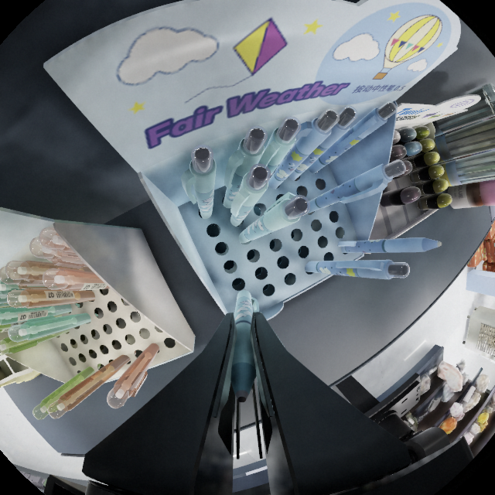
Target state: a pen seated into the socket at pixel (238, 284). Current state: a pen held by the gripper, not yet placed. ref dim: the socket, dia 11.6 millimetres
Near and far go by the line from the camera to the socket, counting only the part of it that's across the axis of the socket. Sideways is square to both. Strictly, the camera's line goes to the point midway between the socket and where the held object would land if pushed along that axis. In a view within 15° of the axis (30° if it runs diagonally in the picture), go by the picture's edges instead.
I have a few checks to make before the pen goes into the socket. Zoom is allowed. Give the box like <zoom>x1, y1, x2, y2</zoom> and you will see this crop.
<zoom>190, 240, 290, 340</zoom>
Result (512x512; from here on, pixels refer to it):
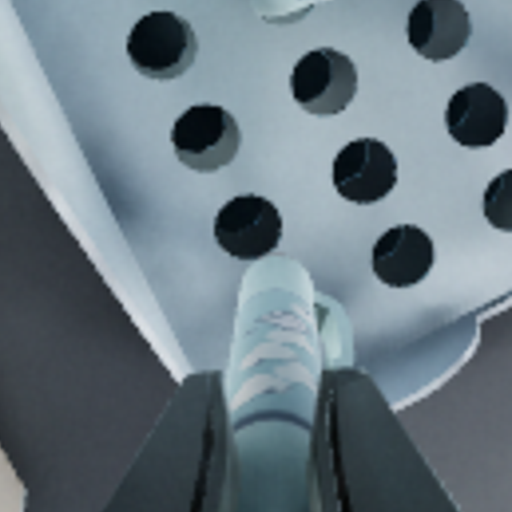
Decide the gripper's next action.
Tilt the pen's back end 6° right and 7° away from the camera, pivoting on its leading end. Move the pen 9.1 mm towards the camera. Then guide it straight in.
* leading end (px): (277, 273)
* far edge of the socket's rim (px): (264, 257)
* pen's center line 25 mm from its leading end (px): (275, 308)
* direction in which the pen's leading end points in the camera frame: [-0.01, 0.00, 1.00]
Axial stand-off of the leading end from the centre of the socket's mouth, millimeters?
Unclear from nearly end-on: roughly 0 to 17 mm. A side view would settle it.
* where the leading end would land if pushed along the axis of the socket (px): (275, 271)
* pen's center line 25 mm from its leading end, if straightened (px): (300, 316)
